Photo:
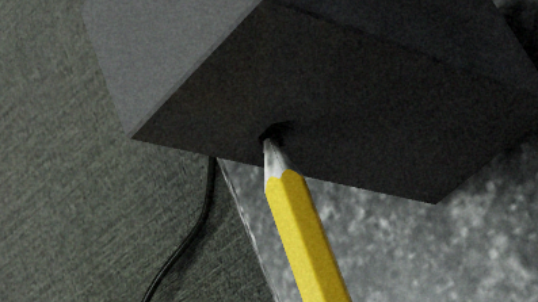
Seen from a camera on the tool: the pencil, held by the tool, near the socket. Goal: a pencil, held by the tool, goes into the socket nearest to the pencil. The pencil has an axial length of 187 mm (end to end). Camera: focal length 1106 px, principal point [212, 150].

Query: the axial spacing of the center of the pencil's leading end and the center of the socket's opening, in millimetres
1.2

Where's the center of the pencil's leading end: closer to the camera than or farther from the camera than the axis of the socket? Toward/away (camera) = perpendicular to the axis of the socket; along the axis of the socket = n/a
closer

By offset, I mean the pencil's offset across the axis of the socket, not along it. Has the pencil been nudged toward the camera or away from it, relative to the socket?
Toward it

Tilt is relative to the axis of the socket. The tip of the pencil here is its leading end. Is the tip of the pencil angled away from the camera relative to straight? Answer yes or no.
yes

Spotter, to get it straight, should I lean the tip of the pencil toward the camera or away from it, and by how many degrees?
Toward the camera, 8°

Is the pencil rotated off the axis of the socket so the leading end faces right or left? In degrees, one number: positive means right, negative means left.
3

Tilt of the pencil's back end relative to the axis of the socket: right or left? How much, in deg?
3° left

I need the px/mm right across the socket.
5.7

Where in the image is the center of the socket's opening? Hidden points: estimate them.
[279, 134]

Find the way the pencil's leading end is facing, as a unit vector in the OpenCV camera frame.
[-0.23, -0.73, 0.64]

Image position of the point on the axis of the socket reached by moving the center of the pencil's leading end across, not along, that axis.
[281, 139]

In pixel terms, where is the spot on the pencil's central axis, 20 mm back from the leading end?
[300, 228]

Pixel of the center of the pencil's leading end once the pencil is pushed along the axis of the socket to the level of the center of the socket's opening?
[266, 134]

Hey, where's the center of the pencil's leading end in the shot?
[268, 139]

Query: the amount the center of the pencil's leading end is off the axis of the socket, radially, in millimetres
2.9
